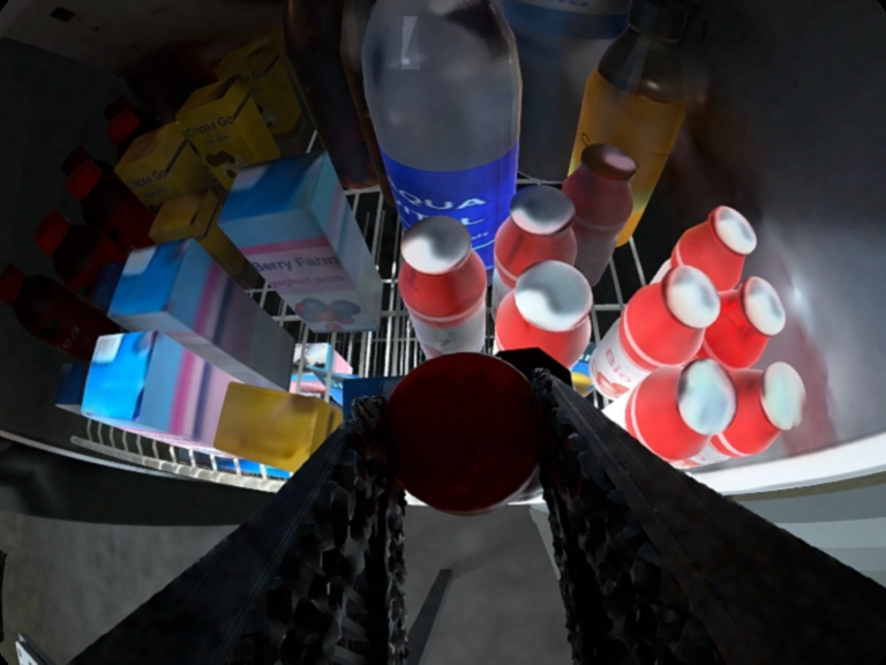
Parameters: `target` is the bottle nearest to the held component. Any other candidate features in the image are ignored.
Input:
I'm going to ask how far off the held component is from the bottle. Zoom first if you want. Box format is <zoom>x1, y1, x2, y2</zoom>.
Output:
<zoom>320, 320, 650, 650</zoom>
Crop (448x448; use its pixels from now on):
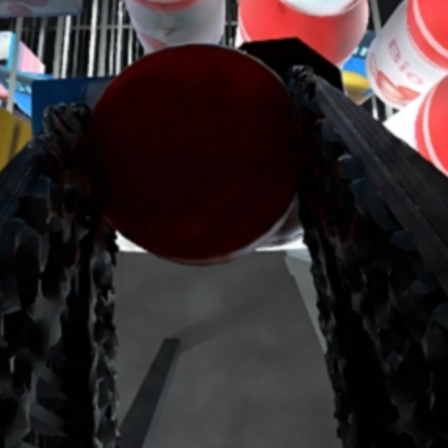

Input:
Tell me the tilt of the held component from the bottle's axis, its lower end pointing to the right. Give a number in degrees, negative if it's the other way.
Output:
+2

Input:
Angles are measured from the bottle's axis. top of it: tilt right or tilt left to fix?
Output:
right

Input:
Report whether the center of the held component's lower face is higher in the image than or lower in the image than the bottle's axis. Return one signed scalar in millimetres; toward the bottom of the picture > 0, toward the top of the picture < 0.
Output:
+11

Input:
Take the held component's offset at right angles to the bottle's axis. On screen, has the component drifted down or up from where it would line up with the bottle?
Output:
Down

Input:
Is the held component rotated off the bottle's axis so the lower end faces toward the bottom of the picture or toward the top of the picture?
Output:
Down

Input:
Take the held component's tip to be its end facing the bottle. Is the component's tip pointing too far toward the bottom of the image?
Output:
Yes
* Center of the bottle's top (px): (278, 102)
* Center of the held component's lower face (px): (201, 166)
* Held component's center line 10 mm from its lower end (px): (196, 154)
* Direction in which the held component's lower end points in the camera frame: [0.13, 0.45, 0.89]
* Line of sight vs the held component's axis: 11°
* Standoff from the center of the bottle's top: 4 mm
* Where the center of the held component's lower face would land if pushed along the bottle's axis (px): (201, 169)
